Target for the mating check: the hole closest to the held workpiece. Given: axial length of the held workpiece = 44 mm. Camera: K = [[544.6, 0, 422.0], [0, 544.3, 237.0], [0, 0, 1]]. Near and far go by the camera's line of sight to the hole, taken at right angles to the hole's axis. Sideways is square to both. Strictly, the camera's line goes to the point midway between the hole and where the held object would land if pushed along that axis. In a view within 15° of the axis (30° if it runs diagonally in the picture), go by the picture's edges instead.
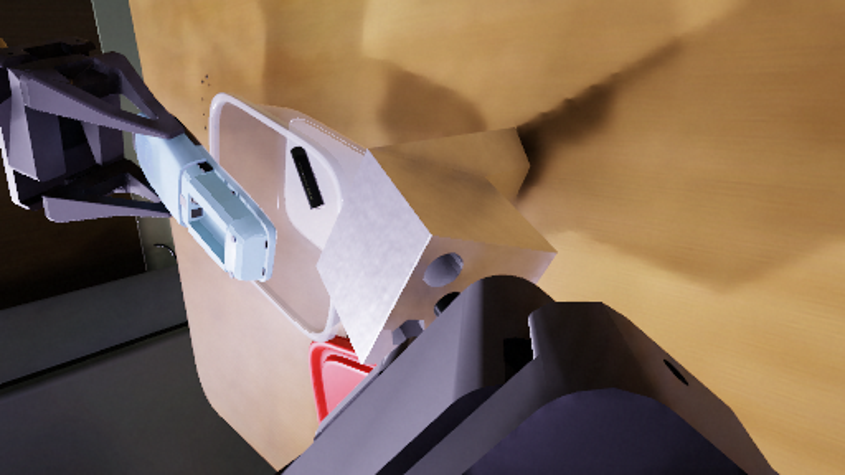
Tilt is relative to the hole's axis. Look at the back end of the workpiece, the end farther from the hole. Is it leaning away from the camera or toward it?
Away
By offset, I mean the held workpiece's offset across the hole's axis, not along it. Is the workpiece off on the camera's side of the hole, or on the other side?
the other side
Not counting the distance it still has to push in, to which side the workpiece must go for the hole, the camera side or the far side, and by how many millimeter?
To the camera side, 6.5 mm.
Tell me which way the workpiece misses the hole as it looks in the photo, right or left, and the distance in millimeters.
Left, 4.5 millimeters
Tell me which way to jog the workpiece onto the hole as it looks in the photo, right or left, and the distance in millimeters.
Right, 4.5 millimeters
